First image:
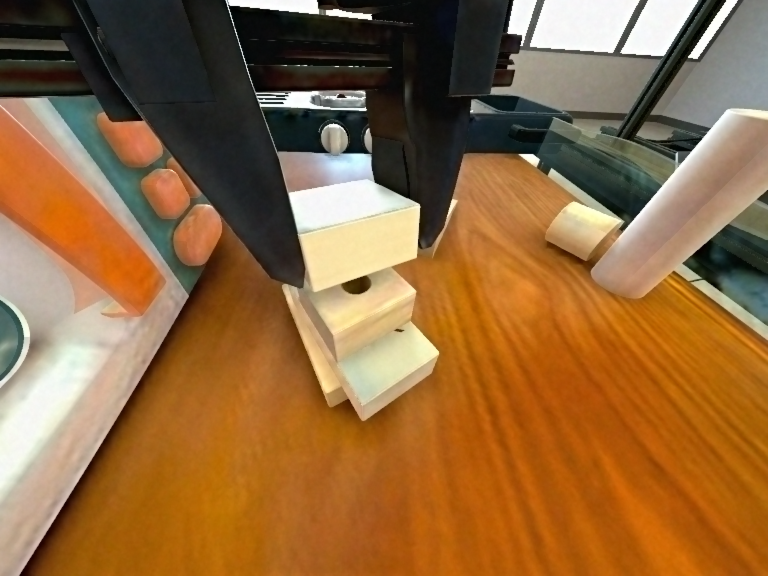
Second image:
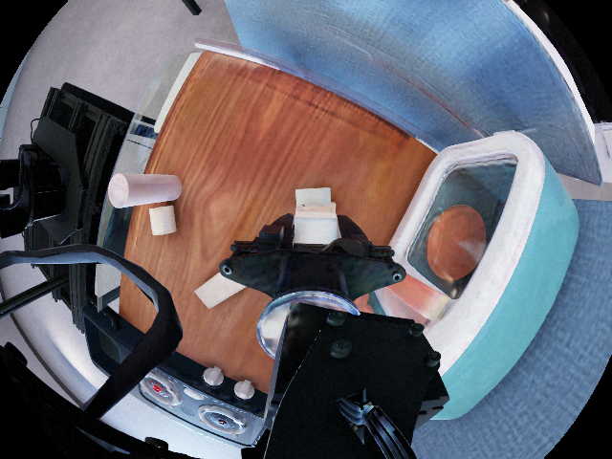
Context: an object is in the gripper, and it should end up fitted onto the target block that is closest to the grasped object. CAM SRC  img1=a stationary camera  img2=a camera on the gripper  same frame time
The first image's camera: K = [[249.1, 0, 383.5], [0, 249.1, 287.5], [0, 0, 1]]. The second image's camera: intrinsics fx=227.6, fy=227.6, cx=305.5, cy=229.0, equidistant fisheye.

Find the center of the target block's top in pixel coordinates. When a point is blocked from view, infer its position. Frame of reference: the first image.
(353, 282)

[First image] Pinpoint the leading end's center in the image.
(347, 251)

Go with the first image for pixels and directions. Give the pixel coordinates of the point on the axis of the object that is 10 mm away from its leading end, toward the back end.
(343, 219)

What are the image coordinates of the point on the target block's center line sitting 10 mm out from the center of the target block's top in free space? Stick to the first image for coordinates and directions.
(352, 258)

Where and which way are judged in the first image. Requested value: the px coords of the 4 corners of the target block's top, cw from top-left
(291, 273), (368, 245), (417, 291), (332, 335)

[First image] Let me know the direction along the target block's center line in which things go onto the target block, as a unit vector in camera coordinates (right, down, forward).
[-0.05, 0.70, 0.71]

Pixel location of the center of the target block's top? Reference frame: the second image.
(314, 224)

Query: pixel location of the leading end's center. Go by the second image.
(315, 230)

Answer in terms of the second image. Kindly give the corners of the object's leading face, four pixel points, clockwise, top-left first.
(295, 211), (335, 212), (333, 248), (295, 246)

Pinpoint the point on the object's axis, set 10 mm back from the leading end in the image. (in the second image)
(315, 234)

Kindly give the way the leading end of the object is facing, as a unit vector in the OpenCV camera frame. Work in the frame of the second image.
[0.04, -0.33, 0.94]

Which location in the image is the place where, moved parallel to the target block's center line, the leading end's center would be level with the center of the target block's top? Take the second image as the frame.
(315, 227)

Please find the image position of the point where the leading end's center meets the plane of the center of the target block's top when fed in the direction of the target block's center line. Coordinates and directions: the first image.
(349, 277)

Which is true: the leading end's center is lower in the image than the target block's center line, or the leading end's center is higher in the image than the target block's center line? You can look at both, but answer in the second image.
lower

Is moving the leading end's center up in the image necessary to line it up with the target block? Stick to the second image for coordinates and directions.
yes

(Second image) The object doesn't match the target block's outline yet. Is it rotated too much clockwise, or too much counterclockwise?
It's rotated too much clockwise.

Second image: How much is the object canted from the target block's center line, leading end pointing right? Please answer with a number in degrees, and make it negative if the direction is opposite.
0

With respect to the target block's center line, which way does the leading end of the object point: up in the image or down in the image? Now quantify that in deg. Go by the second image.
9 degrees up
